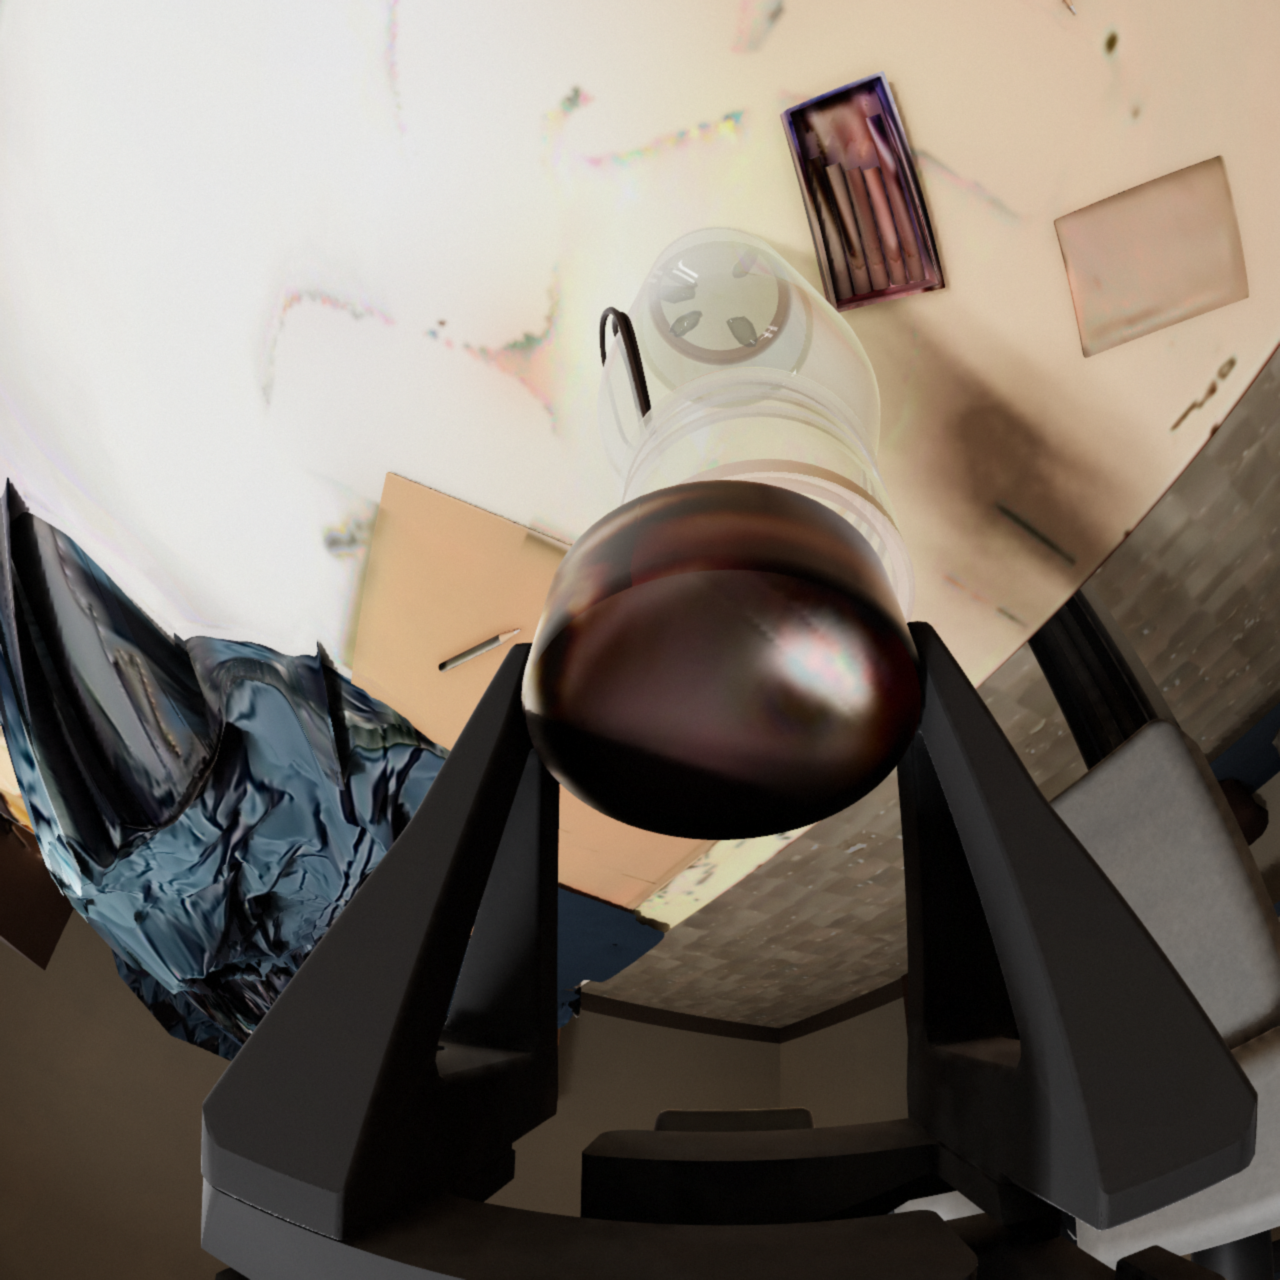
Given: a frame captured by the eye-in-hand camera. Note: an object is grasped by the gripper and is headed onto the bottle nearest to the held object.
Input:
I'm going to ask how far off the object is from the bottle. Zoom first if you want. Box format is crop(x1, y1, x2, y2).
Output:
crop(270, 240, 1010, 980)
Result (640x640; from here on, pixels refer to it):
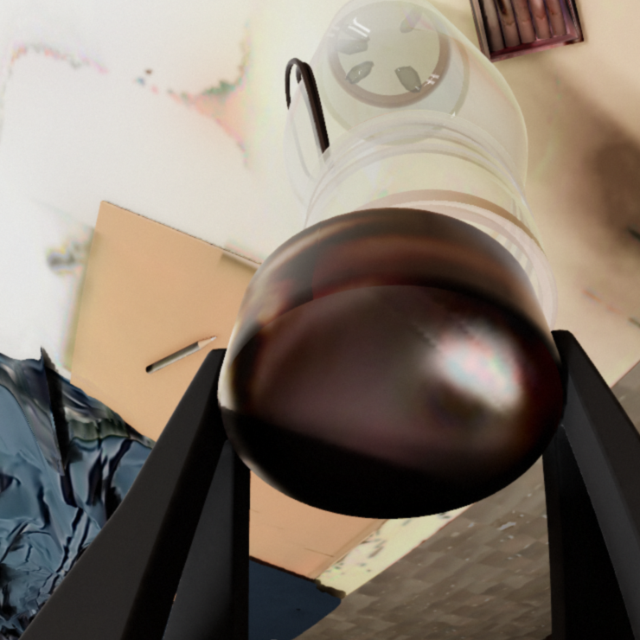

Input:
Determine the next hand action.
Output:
Shift the object 0.70 cm right and 0.34 cm to the near side. Then guide it straight on.

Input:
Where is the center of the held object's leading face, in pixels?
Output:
[389, 342]

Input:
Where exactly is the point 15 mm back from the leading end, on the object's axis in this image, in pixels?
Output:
[391, 404]

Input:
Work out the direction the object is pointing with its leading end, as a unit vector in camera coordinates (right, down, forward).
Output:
[0.07, -0.65, 0.75]

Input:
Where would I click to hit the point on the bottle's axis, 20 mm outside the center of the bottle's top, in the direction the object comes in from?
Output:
[437, 409]

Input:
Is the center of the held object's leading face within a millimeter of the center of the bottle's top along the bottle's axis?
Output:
yes

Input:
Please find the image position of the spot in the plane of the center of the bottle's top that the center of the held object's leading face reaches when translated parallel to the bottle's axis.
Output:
[389, 341]

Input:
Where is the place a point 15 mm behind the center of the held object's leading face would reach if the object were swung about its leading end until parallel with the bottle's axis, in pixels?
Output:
[390, 404]
